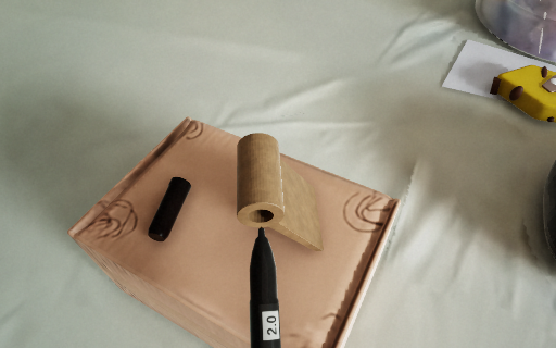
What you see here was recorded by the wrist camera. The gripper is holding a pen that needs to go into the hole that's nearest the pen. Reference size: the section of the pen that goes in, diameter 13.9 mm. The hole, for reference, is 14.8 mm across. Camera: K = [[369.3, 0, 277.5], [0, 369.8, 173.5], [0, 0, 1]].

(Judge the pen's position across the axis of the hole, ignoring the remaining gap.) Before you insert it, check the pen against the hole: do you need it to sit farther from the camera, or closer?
Farther
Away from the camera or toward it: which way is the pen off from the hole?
toward
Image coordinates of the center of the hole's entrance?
[260, 216]
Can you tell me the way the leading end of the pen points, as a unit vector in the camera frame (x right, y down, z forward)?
[-0.05, -0.94, 0.34]
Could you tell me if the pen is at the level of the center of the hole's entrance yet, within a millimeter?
no
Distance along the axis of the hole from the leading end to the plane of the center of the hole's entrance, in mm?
11.0 mm
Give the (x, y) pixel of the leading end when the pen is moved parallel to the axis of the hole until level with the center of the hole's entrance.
[260, 209]
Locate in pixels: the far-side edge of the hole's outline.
[260, 222]
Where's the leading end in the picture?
[261, 226]
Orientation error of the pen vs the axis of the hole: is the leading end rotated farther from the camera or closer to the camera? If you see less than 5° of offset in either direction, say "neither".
closer
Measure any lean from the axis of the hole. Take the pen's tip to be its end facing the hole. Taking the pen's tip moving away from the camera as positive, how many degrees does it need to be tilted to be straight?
17°
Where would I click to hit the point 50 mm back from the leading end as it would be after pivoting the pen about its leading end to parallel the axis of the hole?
[264, 323]
